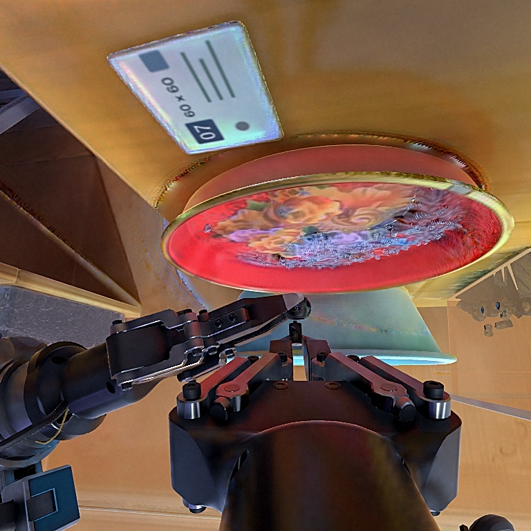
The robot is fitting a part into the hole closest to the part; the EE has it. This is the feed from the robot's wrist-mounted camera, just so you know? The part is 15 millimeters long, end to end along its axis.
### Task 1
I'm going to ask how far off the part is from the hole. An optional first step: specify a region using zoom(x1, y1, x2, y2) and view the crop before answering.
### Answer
zoom(250, 280, 350, 380)
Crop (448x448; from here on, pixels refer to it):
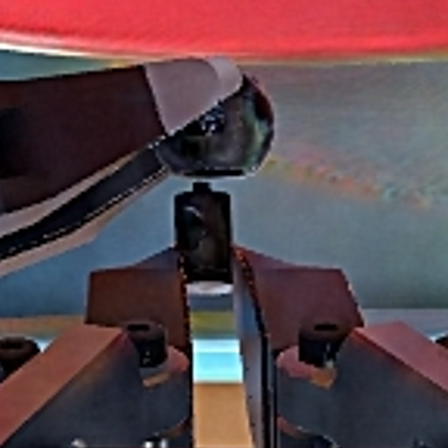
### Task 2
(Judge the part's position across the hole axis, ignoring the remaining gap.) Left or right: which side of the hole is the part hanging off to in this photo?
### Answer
left
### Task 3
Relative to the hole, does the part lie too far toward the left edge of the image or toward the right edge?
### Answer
It lies too far toward the left edge.
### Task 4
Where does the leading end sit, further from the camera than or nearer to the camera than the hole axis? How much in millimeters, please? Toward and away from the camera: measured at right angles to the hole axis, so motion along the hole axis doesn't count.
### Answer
Unclear from this view: probably between 7 mm nearer and 6 mm further. A closer look or another angle would help.
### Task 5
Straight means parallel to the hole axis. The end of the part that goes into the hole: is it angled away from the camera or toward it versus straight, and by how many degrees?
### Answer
Away from the camera, 7°
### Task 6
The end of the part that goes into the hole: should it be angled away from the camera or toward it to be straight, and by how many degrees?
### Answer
Toward the camera, 7°
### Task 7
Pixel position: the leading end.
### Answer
(201, 182)
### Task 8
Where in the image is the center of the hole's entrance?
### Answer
(213, 173)
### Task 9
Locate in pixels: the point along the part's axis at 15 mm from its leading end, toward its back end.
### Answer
(205, 286)
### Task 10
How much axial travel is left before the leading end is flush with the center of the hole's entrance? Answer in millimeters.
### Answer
1 mm
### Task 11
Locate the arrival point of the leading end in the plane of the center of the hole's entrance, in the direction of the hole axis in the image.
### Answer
(201, 176)
